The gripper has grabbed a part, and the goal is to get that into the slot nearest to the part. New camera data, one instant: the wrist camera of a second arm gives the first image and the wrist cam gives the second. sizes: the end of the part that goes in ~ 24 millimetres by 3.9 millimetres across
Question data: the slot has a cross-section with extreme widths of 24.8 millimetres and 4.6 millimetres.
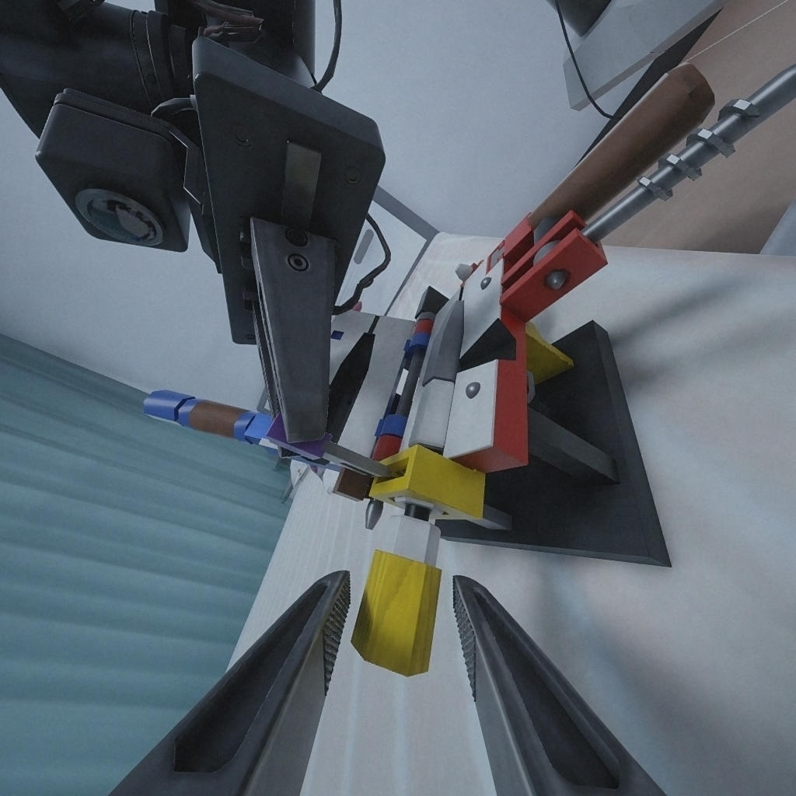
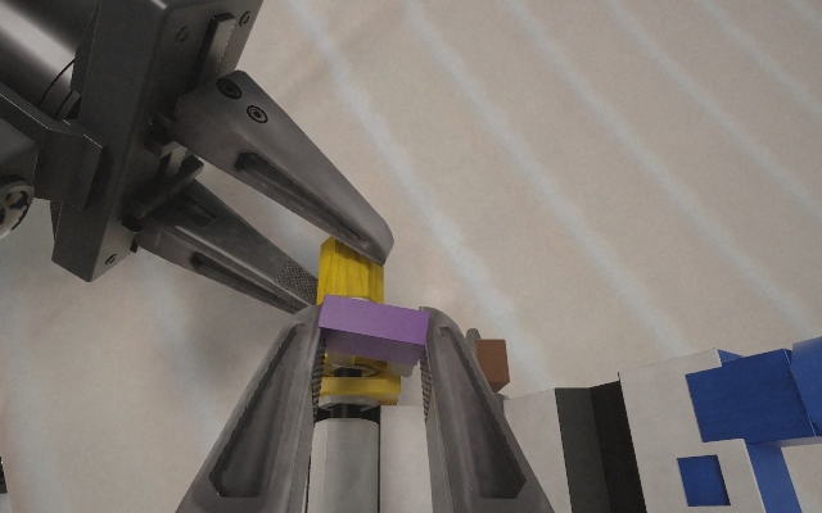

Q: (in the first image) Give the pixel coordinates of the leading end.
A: (381, 473)
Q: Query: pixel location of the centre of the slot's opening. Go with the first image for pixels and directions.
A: (390, 471)
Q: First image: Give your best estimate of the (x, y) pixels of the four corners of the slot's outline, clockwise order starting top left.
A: (379, 468), (409, 457), (404, 475), (375, 483)
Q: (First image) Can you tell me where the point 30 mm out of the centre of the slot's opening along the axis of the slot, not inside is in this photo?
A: (313, 439)
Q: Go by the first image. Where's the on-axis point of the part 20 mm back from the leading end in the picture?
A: (333, 453)
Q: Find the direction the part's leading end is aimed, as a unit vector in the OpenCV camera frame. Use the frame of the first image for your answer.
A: [0.85, 0.45, 0.27]
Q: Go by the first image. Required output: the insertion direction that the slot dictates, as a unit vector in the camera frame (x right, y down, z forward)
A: [0.85, 0.44, 0.27]
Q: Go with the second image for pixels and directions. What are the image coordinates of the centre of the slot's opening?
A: (346, 367)
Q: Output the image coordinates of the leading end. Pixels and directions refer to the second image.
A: (370, 366)
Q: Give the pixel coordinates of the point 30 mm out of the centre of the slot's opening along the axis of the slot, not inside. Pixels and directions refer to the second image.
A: (344, 336)
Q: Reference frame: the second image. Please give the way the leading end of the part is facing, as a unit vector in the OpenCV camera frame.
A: [-0.09, 0.44, 0.89]
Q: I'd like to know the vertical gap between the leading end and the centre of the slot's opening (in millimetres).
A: 0.8
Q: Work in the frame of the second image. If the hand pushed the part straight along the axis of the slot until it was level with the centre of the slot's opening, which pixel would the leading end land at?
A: (370, 367)
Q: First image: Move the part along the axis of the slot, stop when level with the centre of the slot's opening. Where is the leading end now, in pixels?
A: (382, 474)
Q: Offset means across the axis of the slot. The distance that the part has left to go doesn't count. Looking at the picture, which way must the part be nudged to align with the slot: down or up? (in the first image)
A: Up
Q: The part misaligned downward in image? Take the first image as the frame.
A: Yes
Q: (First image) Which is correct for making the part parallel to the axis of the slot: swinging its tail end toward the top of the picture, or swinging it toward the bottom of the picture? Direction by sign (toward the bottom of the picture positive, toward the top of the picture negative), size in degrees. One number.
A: 0
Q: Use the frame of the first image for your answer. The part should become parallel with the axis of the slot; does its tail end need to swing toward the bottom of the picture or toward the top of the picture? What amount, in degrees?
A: 0 degrees
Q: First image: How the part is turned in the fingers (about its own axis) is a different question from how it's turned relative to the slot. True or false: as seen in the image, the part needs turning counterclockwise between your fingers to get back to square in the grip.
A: True
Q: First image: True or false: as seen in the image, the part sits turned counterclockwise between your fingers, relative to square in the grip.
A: False
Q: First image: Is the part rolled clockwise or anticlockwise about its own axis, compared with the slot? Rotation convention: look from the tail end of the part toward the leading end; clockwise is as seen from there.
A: clockwise
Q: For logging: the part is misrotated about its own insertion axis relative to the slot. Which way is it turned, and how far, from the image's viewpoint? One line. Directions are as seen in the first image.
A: clockwise 10 degrees
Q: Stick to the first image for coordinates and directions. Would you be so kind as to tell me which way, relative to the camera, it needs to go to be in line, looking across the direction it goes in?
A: Toward the camera
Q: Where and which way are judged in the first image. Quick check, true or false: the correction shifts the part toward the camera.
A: True
